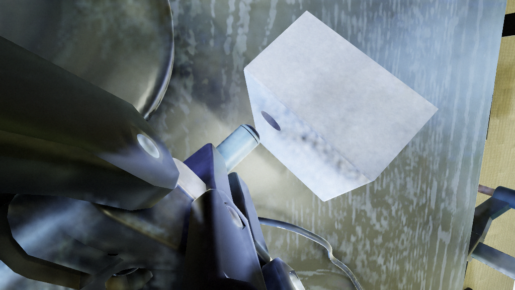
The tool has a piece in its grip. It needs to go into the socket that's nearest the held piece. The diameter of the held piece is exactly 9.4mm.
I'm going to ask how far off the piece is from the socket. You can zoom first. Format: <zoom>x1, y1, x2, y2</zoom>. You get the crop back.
<zoom>190, 70, 300, 180</zoom>
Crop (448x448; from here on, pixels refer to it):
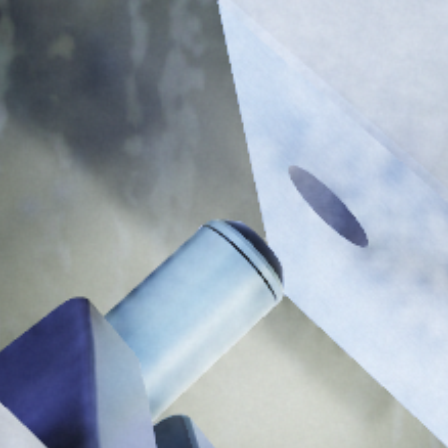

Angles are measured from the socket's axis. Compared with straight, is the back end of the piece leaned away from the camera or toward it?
Toward the camera

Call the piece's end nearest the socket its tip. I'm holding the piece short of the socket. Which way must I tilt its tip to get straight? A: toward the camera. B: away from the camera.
A

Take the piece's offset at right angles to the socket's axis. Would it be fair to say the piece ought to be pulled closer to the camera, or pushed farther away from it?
pushed

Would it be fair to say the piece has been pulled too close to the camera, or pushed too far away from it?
pulled

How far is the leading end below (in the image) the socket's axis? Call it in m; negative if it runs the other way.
-0.0017

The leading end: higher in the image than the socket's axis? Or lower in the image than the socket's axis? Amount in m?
0.0017 m higher

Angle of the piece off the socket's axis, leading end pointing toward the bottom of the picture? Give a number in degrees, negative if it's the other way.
1

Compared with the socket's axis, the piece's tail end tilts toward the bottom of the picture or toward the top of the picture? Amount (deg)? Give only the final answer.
1° up

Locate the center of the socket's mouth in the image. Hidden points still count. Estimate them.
(327, 206)

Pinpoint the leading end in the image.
(262, 244)

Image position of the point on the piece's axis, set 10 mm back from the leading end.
(177, 322)

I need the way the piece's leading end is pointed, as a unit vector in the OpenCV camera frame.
[0.71, -0.67, 0.21]

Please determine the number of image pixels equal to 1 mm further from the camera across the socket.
2.6

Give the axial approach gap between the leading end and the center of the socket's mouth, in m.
0.0075

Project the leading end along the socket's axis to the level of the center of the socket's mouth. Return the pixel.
(322, 184)
